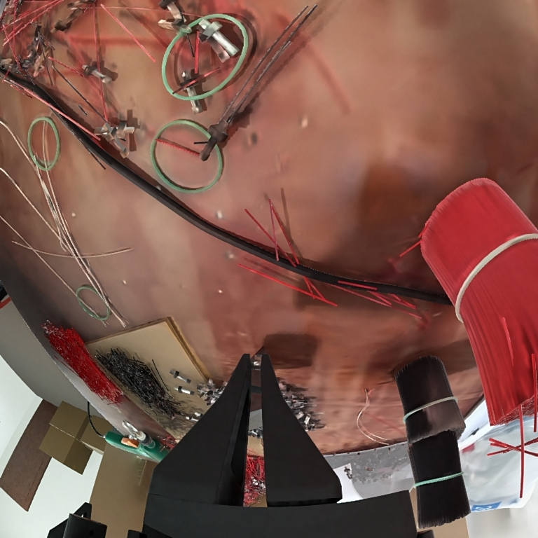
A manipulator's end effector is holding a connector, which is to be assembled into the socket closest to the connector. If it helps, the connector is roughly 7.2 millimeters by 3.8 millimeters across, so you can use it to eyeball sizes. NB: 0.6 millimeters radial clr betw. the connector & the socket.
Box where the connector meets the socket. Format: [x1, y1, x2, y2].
[210, 330, 310, 430]
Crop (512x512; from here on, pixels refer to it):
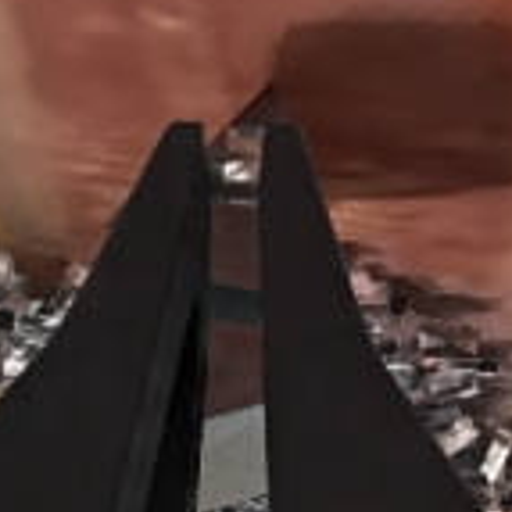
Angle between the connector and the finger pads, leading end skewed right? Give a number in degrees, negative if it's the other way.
-6
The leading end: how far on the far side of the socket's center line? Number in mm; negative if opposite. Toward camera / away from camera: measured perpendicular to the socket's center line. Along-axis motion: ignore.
-0.2
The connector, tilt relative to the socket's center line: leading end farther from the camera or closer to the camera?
farther
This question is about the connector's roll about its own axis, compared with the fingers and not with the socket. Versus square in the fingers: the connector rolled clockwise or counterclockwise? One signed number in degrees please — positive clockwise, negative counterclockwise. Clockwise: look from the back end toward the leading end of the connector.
0
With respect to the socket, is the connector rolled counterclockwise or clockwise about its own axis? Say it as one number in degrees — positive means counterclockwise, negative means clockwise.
+10
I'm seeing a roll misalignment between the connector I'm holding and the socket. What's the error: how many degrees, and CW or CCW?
10° CCW
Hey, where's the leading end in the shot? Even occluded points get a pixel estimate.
(236, 198)
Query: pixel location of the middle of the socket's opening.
(225, 303)
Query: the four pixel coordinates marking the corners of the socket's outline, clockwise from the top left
(193, 279), (263, 291), (257, 327), (185, 314)
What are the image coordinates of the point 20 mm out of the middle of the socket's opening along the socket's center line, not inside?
(236, 212)
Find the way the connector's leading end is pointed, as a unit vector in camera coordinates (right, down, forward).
[-0.09, 0.60, 0.80]
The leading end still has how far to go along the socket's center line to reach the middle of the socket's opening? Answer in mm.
23.0 mm
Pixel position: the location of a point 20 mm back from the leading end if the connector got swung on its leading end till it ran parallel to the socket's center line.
(250, 80)
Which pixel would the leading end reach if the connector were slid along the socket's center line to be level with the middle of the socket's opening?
(223, 304)
